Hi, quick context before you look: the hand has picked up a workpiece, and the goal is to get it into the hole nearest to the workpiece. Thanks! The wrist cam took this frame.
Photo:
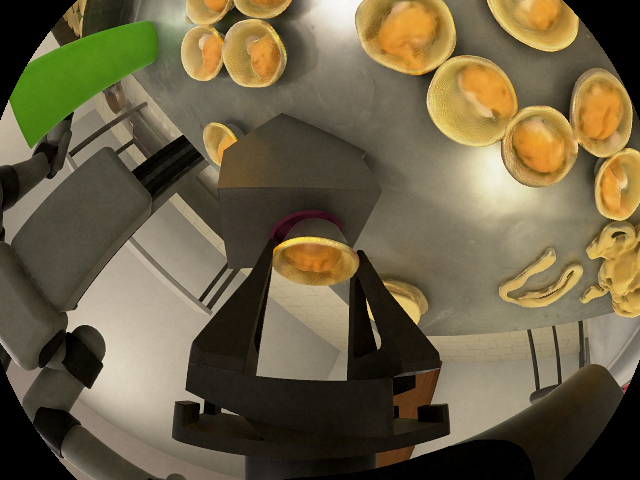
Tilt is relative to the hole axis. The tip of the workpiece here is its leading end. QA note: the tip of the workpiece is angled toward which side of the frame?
Right
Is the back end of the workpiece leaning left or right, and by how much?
Left, 13°
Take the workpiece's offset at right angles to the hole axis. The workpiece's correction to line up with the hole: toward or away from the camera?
Away
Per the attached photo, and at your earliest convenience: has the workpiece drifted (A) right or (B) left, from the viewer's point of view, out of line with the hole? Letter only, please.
A
